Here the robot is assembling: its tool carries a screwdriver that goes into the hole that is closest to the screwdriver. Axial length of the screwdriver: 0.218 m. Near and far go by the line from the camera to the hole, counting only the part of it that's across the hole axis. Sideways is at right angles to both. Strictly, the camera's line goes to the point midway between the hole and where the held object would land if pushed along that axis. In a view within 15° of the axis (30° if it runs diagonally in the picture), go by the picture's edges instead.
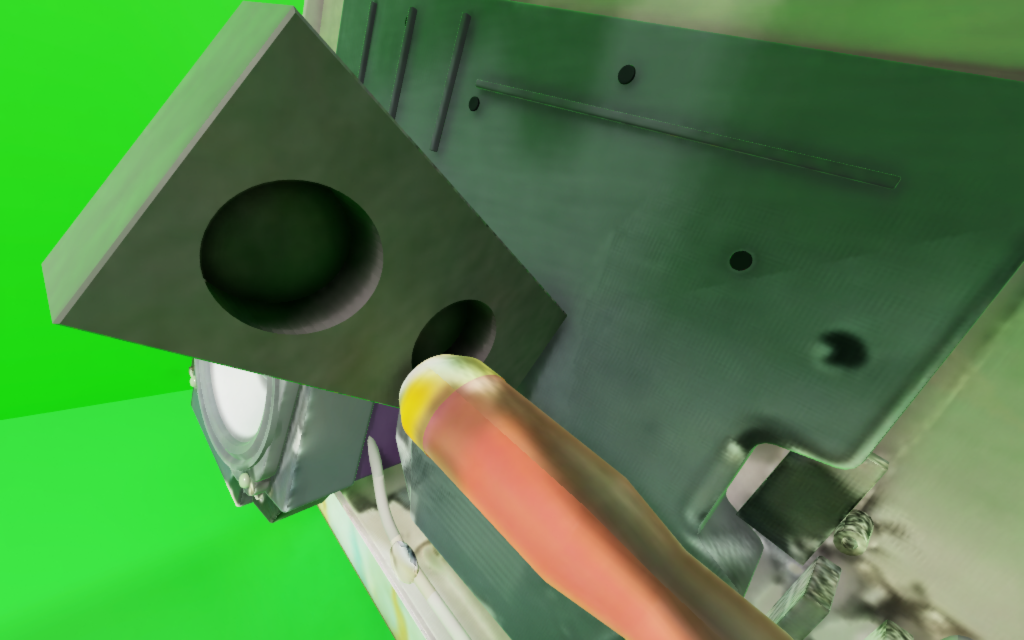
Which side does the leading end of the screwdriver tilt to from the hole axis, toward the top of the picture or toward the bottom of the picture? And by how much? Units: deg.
1.4 degrees up

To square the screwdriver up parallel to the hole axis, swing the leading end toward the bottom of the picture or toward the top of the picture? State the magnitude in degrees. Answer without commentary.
1.4 degrees down

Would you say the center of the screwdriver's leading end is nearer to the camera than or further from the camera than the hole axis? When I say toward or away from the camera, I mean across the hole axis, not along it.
nearer

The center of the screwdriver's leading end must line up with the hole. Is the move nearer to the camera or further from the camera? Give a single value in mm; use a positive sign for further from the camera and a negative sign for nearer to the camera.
1

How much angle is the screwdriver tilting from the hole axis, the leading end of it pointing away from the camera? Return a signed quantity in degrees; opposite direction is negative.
-2.1

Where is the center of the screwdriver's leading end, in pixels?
(431, 383)

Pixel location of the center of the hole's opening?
(457, 345)

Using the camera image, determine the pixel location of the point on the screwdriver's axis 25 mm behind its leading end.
(488, 439)

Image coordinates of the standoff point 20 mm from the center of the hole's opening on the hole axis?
(503, 381)

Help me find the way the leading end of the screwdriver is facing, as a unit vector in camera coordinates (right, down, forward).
[-0.70, -0.50, 0.52]

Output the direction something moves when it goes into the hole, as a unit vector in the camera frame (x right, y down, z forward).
[-0.70, -0.46, 0.54]

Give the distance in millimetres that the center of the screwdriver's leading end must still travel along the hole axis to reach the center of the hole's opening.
2 mm

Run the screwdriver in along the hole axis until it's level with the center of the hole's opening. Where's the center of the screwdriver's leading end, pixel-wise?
(426, 379)

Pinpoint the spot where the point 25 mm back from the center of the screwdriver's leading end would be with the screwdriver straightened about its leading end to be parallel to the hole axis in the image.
(489, 436)
